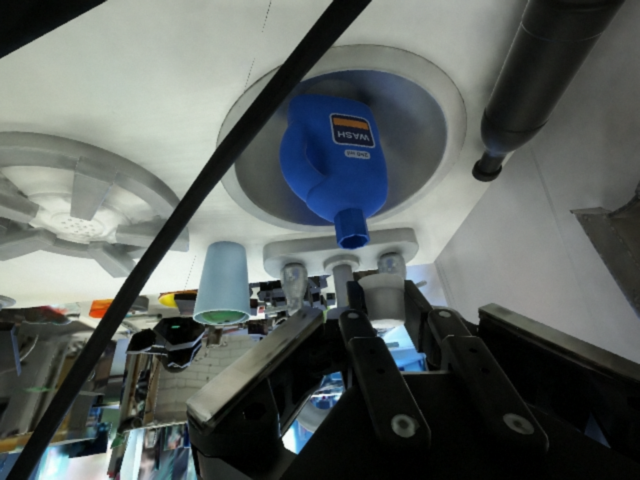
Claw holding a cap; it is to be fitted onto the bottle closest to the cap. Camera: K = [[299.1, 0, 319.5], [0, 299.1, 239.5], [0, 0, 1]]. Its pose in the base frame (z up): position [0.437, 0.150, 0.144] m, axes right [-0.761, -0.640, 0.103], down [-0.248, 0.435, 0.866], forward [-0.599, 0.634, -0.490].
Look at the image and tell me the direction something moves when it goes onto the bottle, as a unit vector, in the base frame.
[0.00, 0.00, -1.00]
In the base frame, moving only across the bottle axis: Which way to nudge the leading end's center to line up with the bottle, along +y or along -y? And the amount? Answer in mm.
+y, 10.1 mm
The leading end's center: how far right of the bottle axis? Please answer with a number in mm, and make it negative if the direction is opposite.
10.5
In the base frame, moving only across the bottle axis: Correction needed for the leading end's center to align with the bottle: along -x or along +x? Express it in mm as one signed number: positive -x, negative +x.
-4.0
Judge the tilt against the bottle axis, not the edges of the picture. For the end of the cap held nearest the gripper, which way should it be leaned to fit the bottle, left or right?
right
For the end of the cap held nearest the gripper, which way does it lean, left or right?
left
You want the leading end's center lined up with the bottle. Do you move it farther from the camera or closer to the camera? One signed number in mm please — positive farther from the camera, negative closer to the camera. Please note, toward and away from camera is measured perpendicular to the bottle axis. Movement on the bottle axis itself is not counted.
3.0
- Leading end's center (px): [380, 282]
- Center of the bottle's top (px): [353, 242]
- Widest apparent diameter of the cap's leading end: 47 px
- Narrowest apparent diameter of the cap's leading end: 16 px
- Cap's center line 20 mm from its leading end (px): [383, 318]
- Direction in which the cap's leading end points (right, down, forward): [0.00, -0.87, 0.49]
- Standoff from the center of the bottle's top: 29.1 mm
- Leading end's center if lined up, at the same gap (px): [361, 287]
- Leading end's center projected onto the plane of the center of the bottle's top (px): [370, 236]
